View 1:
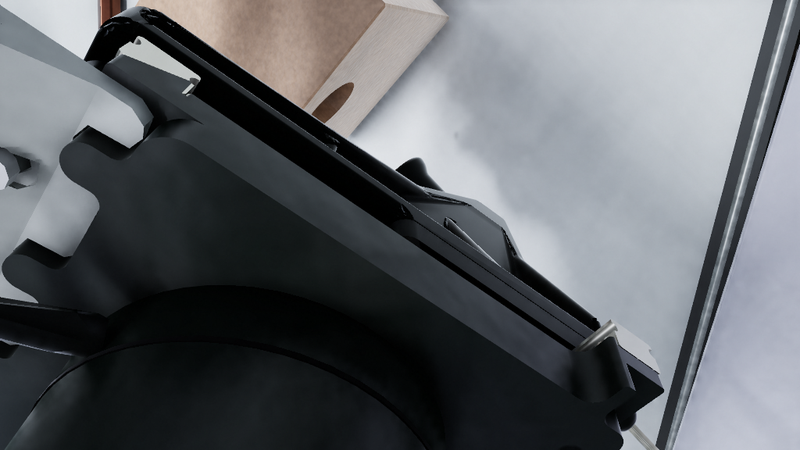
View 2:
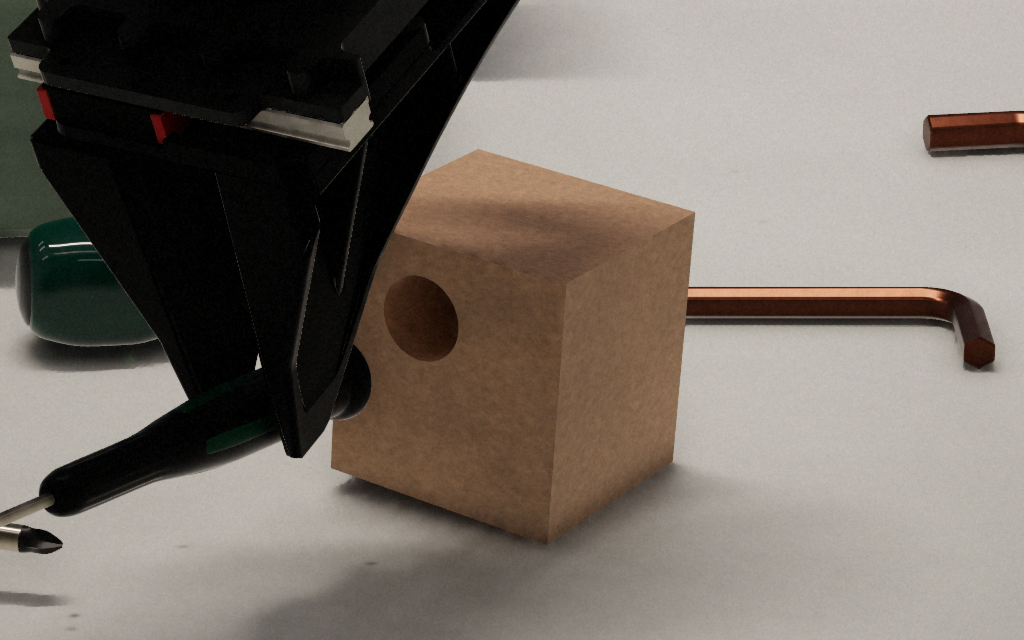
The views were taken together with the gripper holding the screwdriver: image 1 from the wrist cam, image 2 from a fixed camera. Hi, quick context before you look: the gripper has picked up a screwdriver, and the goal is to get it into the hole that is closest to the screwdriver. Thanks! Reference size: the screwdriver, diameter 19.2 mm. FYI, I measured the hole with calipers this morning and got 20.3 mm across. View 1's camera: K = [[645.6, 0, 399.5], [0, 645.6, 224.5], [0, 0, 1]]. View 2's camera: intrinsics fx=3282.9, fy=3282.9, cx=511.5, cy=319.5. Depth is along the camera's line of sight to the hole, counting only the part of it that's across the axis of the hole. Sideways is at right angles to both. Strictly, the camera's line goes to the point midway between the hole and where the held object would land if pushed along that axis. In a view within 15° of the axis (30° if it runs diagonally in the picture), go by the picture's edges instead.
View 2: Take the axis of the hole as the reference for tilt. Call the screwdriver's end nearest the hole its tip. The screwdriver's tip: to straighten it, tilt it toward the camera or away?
Toward, by 3°.

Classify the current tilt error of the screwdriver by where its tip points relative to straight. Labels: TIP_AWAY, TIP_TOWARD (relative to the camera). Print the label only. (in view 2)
TIP_AWAY

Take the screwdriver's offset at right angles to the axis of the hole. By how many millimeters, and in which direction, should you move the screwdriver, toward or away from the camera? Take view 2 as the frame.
5 mm toward the camera

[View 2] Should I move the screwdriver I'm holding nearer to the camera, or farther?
I should move it nearer.

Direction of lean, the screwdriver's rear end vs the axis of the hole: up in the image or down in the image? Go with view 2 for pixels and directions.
up
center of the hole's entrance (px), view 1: [329, 107]
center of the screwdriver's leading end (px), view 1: [394, 176]
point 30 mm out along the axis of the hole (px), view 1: [400, 180]
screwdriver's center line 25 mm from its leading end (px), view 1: [451, 236]
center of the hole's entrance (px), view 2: [420, 318]
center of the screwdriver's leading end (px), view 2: [339, 374]
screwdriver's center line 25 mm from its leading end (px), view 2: [272, 403]
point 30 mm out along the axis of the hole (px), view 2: [342, 360]
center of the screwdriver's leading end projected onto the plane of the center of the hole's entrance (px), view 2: [411, 336]
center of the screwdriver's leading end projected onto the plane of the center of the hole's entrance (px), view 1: [331, 112]

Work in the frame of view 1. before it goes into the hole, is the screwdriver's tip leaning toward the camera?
no

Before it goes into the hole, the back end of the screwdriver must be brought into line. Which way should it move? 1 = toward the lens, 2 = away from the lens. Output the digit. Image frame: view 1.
2
